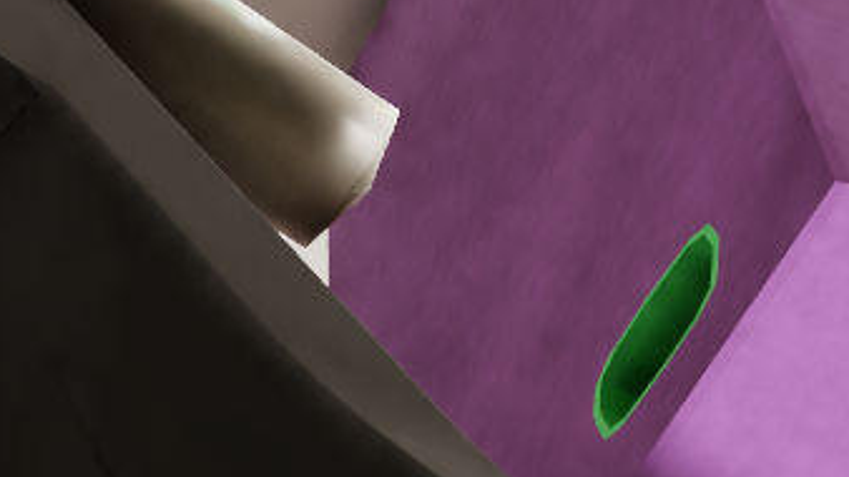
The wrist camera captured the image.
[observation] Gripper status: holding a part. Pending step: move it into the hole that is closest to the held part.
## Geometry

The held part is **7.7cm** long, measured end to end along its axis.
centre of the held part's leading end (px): [369, 190]
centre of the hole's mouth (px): [655, 331]
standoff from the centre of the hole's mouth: 15 mm
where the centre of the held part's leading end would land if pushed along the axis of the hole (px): [668, 316]
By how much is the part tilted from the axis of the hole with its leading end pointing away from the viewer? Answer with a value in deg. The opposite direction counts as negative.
-8
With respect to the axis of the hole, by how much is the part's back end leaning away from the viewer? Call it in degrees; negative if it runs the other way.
8
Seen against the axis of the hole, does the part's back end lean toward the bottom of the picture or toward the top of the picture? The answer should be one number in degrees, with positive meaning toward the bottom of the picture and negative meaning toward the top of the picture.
-9
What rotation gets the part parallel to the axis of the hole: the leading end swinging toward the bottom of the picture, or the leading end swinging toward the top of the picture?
up
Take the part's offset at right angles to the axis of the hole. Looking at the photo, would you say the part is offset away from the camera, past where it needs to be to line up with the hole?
No
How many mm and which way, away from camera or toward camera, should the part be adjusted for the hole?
1 mm away from the camera.
